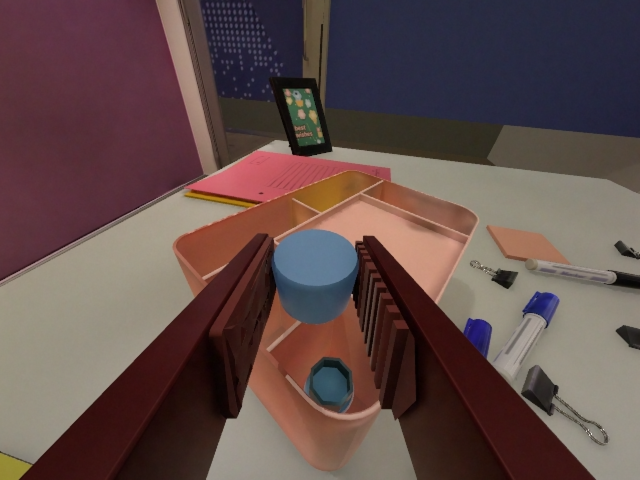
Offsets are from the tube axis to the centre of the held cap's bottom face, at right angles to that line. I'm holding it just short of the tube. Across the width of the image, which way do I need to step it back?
To the right.
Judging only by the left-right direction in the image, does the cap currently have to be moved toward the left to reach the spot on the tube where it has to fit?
No
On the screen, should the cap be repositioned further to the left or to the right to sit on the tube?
It should be repositioned further to the right.
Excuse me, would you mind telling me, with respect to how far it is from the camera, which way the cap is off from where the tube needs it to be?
Too far from the camera
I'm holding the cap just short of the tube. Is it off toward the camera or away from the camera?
It's off away from the camera.
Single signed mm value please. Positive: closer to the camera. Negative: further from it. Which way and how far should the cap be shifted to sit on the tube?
11.1
